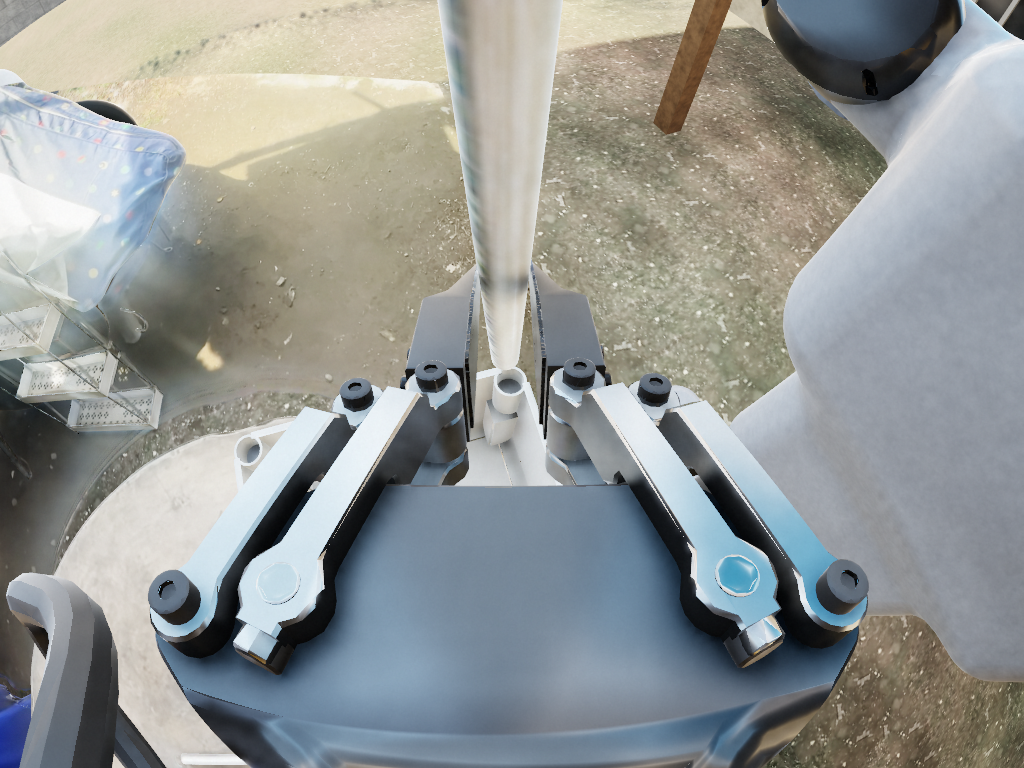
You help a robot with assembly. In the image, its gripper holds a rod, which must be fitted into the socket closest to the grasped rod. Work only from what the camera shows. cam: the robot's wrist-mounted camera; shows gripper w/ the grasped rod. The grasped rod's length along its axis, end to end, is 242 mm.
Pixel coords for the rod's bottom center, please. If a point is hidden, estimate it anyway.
(505, 356)
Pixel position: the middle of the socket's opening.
(510, 380)
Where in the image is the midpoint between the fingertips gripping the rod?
(504, 264)
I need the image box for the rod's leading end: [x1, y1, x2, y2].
[491, 343, 518, 370]
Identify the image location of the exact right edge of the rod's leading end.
(518, 358)
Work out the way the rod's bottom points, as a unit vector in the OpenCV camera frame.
[-0.01, 0.14, 0.99]
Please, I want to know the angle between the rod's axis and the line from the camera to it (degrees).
11
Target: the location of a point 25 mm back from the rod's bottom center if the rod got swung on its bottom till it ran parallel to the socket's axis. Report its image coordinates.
(507, 334)
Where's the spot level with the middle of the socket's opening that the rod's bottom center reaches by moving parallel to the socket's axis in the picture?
(503, 372)
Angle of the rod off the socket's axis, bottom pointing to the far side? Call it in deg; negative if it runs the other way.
14
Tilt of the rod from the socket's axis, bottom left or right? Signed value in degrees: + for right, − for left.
1
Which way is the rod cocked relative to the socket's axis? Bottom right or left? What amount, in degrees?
1° right
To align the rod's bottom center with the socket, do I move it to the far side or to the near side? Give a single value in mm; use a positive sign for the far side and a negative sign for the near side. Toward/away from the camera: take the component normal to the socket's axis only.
-4.3
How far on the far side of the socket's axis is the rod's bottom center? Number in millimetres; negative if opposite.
4.3
